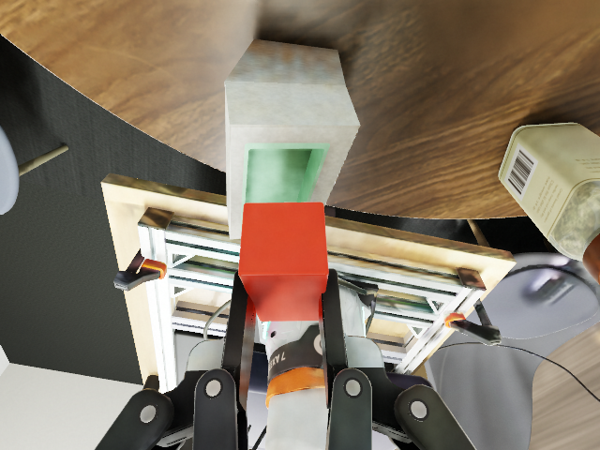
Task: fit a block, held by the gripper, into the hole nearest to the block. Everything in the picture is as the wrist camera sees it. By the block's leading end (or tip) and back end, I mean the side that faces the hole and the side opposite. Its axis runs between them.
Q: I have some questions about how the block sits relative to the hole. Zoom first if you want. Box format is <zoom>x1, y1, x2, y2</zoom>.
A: <zoom>190, 90, 450, 350</zoom>
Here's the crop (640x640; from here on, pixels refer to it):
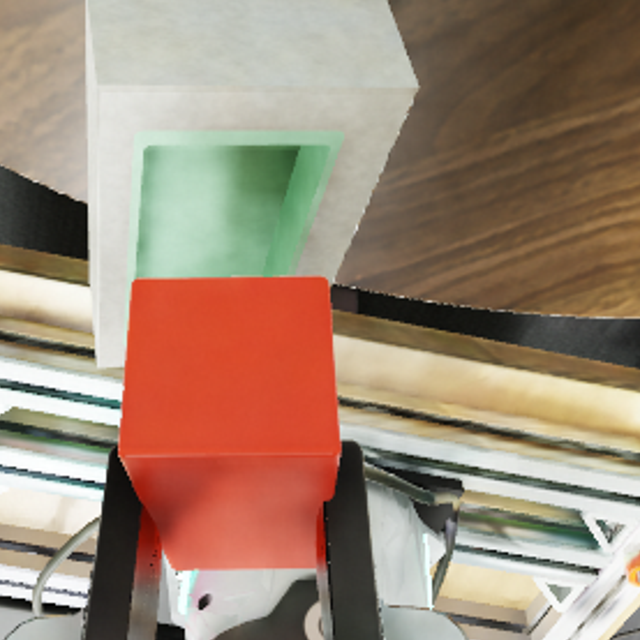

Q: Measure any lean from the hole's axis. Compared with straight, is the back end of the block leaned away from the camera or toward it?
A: Toward the camera

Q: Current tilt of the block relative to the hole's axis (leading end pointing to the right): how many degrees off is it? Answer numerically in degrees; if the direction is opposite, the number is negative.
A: +10

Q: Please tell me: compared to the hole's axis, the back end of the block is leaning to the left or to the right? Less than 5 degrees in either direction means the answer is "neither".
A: Left

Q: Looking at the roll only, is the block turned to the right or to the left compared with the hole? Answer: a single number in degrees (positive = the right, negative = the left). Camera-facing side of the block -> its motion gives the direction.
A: -11

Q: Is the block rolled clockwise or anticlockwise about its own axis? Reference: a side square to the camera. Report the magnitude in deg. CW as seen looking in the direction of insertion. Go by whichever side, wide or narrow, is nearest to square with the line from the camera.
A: Anticlockwise, 3 degrees

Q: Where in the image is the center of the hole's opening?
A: (217, 255)

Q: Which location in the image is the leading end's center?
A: (239, 368)

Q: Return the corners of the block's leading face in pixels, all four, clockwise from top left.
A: (130, 274), (329, 271), (315, 433), (175, 435)

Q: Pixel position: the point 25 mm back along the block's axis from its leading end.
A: (237, 503)

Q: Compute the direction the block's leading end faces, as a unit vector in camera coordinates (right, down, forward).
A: [-0.01, -0.86, 0.51]

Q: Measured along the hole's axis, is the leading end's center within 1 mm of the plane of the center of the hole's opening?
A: No

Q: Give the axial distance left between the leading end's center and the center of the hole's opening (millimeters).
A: 24.8 mm

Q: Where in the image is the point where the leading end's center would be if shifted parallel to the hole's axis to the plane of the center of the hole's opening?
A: (218, 254)

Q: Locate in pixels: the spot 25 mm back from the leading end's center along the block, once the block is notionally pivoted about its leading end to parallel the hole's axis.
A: (263, 502)
